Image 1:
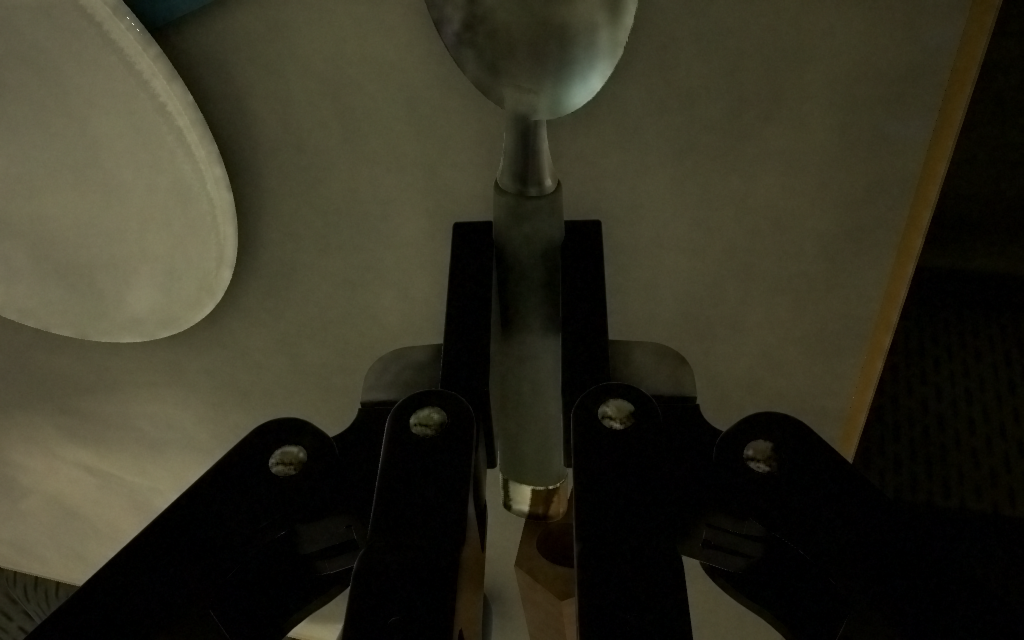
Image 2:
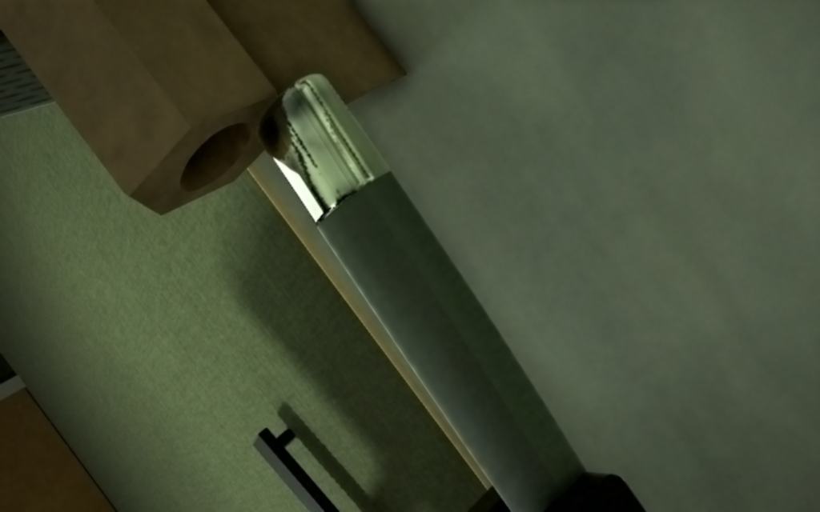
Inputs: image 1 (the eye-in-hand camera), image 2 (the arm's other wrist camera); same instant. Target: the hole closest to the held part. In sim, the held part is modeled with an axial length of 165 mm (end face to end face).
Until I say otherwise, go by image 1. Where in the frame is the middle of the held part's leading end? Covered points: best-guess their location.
[534, 505]
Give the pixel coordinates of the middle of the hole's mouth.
[572, 545]
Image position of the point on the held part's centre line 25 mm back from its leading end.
[532, 446]
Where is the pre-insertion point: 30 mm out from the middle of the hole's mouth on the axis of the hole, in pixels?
[563, 471]
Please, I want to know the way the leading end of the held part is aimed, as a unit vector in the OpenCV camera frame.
[0.03, 0.67, 0.74]
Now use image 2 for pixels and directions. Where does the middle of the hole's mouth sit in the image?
[215, 158]
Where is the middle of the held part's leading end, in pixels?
[286, 101]
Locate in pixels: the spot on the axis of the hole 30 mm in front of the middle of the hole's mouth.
[338, 319]
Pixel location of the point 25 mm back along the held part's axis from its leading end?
[383, 247]
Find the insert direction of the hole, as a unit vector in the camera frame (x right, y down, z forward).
[-0.61, -0.79, 0.04]
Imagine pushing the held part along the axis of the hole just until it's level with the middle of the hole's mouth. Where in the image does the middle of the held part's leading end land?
[282, 97]
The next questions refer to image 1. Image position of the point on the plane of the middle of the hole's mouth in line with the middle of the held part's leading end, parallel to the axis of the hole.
[534, 507]
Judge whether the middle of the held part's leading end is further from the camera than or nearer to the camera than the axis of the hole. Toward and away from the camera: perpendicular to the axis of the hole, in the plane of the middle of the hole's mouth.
Further
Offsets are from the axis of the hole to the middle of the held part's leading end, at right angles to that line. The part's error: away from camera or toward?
Away from the camera.
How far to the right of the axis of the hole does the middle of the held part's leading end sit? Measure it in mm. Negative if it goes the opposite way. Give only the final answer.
-7.6
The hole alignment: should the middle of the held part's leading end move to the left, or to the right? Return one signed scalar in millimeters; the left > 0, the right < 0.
-7.6
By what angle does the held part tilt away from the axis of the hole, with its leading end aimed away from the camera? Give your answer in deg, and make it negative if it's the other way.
+3
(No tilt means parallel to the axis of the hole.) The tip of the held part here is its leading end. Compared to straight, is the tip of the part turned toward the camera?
No
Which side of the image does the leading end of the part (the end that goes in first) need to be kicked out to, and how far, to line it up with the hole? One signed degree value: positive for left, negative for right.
-4°
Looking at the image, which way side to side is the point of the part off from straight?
Left
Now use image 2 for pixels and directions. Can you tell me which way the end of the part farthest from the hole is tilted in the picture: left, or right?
Left
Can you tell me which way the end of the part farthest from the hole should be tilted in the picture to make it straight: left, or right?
Right
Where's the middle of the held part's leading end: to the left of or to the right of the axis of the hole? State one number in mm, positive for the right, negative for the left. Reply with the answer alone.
+13.1
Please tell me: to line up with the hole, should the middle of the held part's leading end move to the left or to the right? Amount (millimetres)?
13.1 mm left
